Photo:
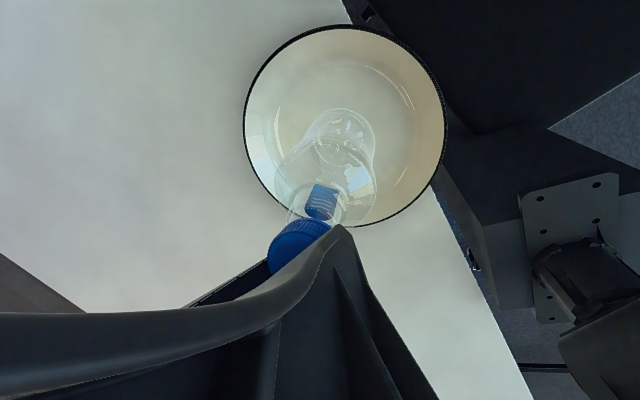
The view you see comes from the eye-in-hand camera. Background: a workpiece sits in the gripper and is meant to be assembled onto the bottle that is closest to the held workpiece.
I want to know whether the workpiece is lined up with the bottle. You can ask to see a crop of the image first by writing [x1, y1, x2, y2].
[250, 190, 370, 310]
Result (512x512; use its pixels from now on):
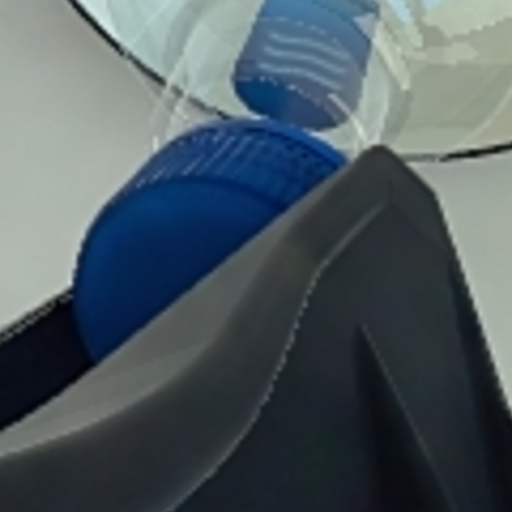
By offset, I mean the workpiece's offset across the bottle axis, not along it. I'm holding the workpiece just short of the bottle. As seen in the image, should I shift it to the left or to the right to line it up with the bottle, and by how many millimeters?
To the left, 3.6 mm
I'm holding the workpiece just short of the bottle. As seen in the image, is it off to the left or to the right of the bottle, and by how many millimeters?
To the right, 3.6 mm
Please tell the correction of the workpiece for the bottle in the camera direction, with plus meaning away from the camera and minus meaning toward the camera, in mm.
-6.1 mm
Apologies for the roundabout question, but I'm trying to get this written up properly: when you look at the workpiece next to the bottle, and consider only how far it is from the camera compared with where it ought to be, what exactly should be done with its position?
Move it closer to the camera
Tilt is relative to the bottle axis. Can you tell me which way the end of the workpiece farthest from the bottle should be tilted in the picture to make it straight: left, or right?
Right
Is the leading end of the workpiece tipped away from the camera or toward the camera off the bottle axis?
Away
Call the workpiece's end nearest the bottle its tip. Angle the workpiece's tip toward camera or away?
toward
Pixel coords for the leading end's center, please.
[261, 247]
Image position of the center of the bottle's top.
[257, 159]
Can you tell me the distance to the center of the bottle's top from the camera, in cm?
12.0 cm
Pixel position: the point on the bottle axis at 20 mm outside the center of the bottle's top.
[214, 281]
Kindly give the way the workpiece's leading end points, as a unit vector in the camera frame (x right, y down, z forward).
[0.29, -0.30, 0.91]
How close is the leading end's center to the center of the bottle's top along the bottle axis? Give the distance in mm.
7.2 mm
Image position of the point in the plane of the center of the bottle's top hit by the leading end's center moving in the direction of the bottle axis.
[273, 206]
